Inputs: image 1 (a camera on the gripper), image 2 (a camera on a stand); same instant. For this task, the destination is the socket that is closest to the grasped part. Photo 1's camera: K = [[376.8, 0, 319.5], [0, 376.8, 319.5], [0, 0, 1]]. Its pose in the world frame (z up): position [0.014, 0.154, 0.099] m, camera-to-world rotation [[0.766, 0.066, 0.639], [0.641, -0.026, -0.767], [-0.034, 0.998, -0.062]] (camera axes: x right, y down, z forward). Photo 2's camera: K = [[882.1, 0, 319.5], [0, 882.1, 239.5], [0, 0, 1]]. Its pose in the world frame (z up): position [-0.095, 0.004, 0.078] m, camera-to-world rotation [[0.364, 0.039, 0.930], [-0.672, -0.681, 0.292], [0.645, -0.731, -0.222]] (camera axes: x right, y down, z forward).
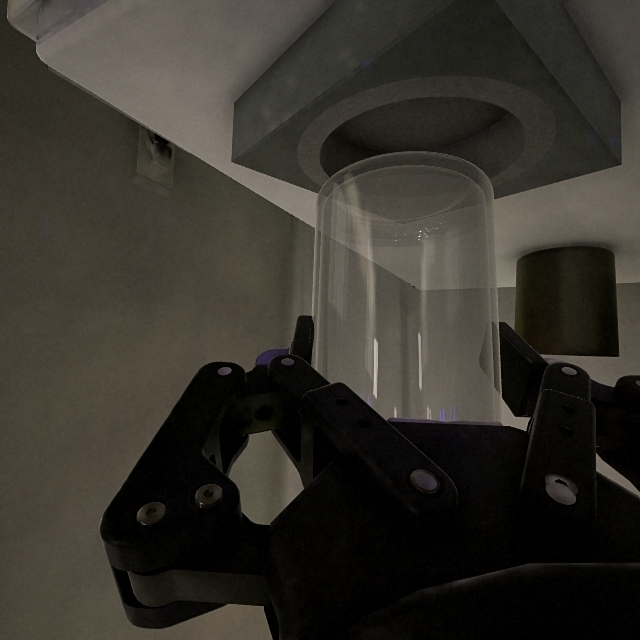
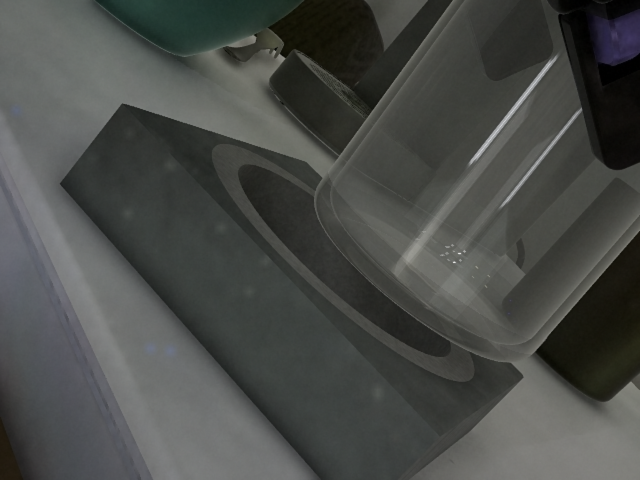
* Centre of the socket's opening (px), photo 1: (416, 159)
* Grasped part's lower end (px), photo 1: (400, 193)
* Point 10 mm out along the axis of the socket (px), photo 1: (415, 184)
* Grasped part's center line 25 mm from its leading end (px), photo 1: (400, 248)
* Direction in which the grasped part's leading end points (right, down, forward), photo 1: [0.03, -0.99, 0.14]
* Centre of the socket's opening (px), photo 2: (347, 256)
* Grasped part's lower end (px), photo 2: (413, 281)
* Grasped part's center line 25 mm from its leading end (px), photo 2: (468, 211)
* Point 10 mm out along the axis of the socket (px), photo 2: (371, 229)
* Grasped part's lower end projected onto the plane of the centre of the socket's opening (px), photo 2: (398, 296)
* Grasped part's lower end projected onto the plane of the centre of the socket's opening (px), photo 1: (400, 180)
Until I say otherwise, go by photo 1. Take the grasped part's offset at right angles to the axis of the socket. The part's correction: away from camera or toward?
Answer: Toward the camera.
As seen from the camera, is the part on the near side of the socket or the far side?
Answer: far
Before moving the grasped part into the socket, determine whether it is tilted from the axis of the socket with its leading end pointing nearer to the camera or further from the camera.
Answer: Further
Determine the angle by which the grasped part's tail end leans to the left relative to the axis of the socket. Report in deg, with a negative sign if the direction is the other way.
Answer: -1.2
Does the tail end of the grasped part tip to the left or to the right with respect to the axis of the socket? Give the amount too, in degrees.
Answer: 1.2 deg right
